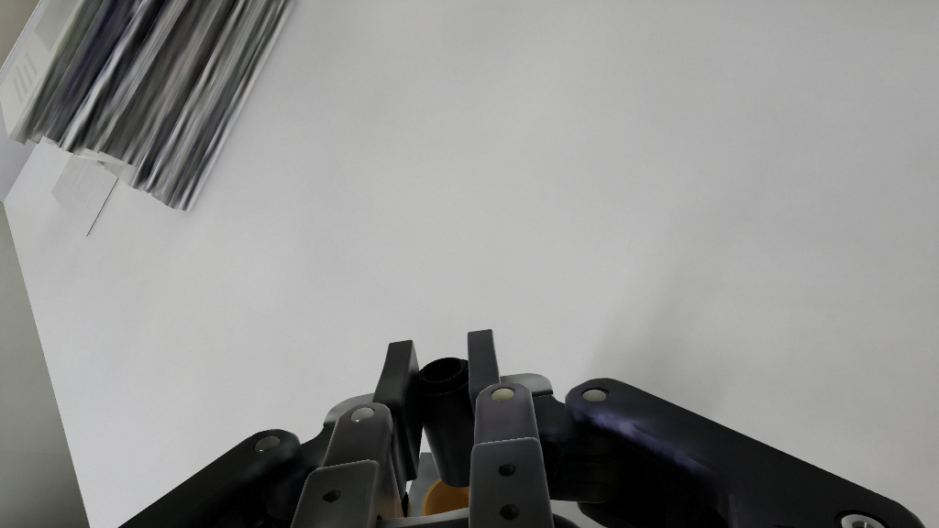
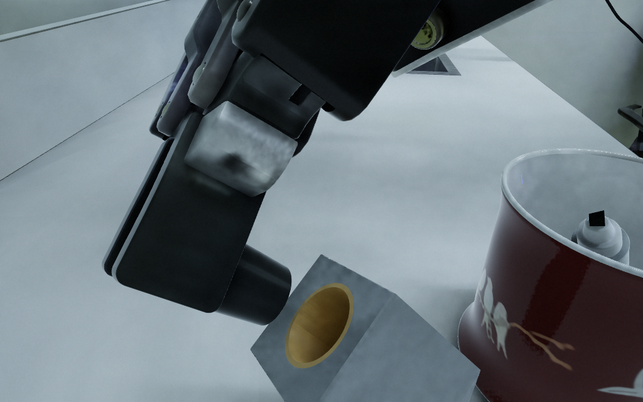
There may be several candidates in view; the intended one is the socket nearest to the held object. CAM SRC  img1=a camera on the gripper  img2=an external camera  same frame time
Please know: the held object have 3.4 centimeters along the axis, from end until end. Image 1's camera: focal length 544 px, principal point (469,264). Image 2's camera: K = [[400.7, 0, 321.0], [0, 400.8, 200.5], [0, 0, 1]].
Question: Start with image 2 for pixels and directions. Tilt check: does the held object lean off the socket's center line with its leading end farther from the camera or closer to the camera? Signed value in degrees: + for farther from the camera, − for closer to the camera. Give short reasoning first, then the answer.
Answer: If it were straight, the held object would be seen about 61° from end-on
It's seen about 60° from end-on
Its rear end leans 61 - 60 = 1° closer to the camera, so its leading end points farther from the camera
Answer: +1
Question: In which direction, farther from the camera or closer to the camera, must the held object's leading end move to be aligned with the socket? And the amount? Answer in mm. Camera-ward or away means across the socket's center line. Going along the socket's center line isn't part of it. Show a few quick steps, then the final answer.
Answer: Image 2: leading end at (273,295), socket at (317,323)
Image 1: leading end at (465,468), socket at (459,502)
Let g be the gap along the axis, d the offset away from image 2's camera, and s the offset downward in image 2
s ≈ 1.1 mm
In image 2 it looks 14.0 mm out along the axis: 0.81 g + 0.59 d = 14.0
In image 1 it looks 4.5 mm across the axis (right is positive): 0.93 d + 0.37 s = 4.5
Solving: g = 14.1 mm, d = 4.4 mm
Answer: 4.4 mm closer
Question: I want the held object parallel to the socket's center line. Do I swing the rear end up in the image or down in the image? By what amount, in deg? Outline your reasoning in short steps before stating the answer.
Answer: Leading end at (273,295)
10 mm back along its center line: (241,282)
If it were straight, that would be at (245,275)
The difference has a component of 7.7 px down in the image
At about 4.04 px/mm, that's 7.7 / 4.04 = 1.9 mm
Its rear end leans asin(1.9 / 10) = 11° that way, so its leading end points up in the image
Answer: 11° up
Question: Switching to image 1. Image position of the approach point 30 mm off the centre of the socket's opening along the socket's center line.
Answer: (439,433)
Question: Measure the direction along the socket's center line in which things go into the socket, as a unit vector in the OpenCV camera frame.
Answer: [0.18, 0.86, 0.48]
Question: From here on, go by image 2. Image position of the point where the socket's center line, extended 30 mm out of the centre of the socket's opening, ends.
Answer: (236,262)
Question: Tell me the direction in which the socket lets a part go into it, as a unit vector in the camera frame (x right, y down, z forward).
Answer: [0.66, 0.62, 0.43]
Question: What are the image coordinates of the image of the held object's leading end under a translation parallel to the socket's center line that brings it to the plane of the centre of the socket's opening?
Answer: (308,320)
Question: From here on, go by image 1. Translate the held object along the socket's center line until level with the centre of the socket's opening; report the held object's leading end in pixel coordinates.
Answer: (474,499)
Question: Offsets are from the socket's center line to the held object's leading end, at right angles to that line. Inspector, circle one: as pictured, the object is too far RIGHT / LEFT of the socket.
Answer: Right
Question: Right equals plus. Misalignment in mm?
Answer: 4.6 mm
